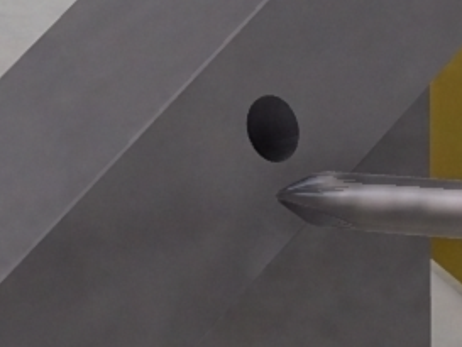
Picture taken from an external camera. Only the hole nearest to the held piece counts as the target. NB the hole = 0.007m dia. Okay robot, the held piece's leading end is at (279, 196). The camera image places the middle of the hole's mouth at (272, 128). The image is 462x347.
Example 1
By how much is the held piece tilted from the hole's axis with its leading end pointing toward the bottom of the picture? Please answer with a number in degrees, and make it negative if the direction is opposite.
-13
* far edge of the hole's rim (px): (297, 122)
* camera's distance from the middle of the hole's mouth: 51.7 cm
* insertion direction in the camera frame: [-0.60, 0.23, 0.76]
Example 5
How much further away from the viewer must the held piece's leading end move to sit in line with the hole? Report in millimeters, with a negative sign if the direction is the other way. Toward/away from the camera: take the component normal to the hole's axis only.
3.8
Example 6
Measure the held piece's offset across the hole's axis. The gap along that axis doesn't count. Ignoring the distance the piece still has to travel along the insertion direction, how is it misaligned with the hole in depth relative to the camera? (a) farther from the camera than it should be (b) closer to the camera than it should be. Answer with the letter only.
b
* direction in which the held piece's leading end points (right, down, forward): [-0.70, 0.02, 0.72]
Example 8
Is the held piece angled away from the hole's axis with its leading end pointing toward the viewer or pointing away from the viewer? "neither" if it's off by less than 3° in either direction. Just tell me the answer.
toward
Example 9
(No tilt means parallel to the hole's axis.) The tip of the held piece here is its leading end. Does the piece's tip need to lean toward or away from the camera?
It needs to lean away from the camera.
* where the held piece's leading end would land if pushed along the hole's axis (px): (262, 200)
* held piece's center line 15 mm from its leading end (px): (388, 203)
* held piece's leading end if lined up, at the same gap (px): (289, 124)
